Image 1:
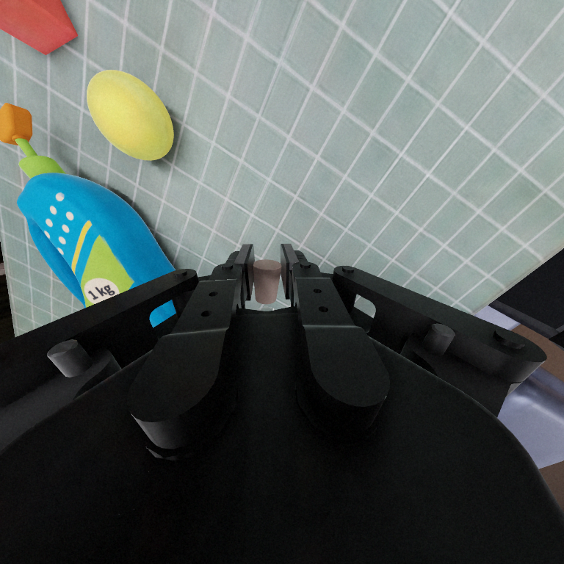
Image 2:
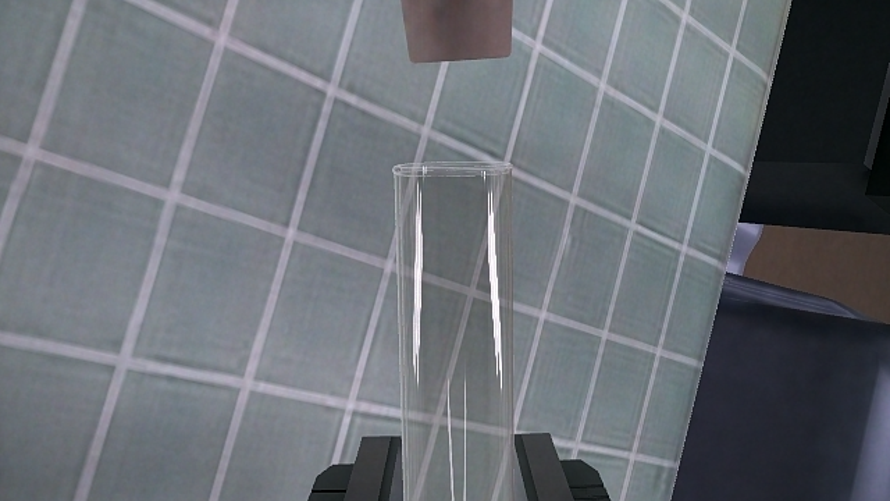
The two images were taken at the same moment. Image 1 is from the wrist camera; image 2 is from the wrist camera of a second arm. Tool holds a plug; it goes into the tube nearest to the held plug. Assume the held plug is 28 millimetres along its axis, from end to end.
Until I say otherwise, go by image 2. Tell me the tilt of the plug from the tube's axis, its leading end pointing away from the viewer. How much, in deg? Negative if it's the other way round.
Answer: +4.1

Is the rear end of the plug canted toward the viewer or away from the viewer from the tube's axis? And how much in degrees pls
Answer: 4.1° toward

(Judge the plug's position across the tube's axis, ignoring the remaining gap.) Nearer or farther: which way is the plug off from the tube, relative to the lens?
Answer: Nearer

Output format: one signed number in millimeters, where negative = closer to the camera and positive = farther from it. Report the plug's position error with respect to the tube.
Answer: -6.2
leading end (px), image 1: (265, 298)
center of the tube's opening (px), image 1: (268, 313)
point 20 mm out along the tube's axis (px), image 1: (271, 291)
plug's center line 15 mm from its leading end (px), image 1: (266, 280)
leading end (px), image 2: (460, 60)
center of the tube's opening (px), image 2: (452, 164)
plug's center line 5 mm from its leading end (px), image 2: (458, 26)
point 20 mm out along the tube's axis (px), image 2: (450, 37)
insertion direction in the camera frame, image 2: [0.02, 0.99, 0.15]
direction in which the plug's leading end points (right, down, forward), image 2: [0.06, 0.97, 0.22]
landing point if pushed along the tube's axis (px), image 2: (462, 166)
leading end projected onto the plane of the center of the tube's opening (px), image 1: (263, 316)

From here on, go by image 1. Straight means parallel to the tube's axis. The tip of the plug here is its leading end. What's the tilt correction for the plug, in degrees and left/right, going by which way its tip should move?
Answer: 4.6° left

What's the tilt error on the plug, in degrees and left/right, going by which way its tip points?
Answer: 4.6° right
